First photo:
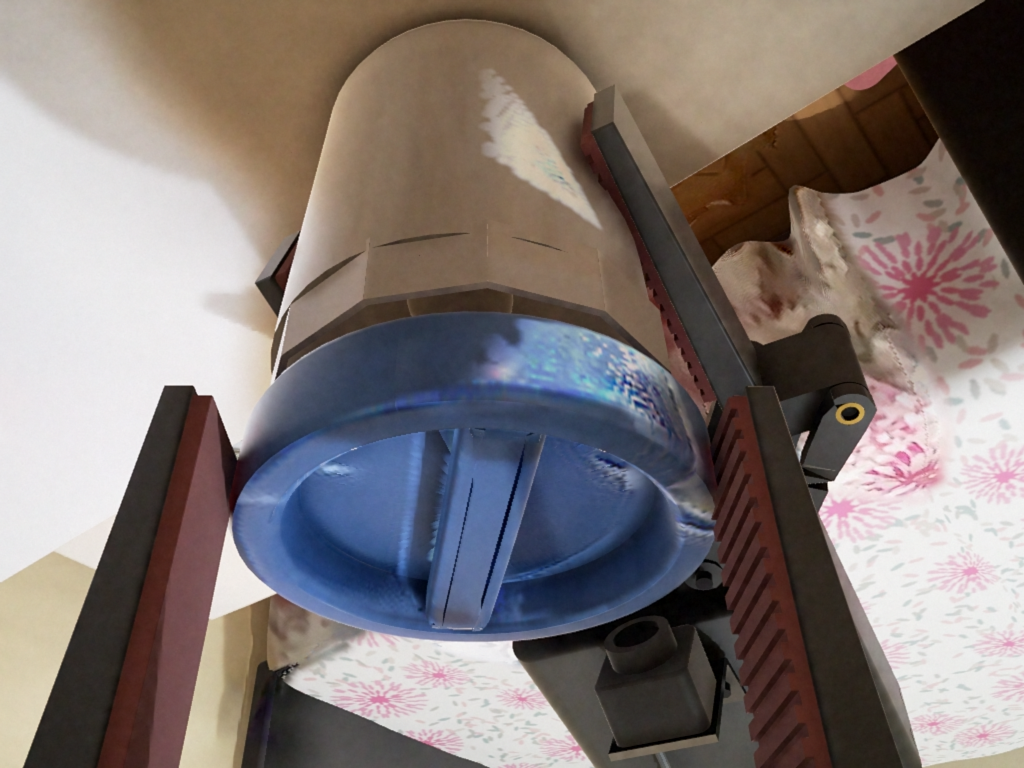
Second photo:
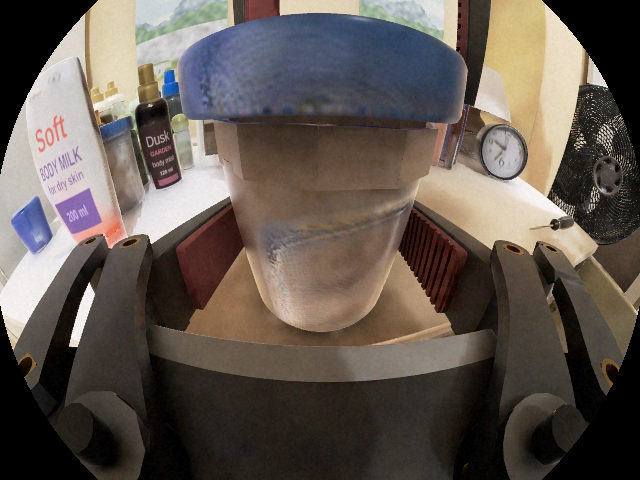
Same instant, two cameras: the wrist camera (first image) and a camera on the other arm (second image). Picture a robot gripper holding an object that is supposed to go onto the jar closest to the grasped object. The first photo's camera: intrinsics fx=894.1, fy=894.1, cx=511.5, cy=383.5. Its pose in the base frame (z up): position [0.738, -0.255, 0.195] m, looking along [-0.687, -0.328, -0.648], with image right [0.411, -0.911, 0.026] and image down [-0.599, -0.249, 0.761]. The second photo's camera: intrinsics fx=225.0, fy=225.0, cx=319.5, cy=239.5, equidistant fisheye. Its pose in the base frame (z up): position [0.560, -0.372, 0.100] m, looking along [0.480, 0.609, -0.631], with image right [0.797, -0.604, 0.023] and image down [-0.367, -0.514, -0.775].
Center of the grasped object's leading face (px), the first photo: [478, 466]
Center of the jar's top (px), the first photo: [472, 432]
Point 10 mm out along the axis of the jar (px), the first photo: [472, 476]
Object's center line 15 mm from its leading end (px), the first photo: [478, 535]
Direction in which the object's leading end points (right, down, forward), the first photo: [-0.02, -0.78, 0.63]
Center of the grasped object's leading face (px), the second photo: [322, 97]
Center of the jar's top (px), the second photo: [326, 107]
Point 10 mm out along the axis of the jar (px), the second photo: [327, 81]
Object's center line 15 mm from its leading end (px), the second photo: [322, 55]
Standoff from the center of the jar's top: 0.0039 m
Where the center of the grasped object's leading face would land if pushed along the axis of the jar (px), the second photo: [321, 108]
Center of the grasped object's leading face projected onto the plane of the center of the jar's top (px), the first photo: [478, 449]
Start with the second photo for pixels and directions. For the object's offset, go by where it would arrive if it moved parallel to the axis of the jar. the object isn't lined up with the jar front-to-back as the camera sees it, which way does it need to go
back, away from the camera
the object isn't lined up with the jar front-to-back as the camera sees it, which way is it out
forward, toward the camera
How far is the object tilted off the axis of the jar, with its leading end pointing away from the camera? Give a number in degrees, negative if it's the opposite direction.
1
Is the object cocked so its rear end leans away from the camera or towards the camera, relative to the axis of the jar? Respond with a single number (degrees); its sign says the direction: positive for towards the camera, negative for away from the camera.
1
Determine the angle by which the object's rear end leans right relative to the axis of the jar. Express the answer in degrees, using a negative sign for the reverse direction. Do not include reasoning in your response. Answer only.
-1
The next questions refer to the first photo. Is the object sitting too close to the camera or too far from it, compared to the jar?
Too far
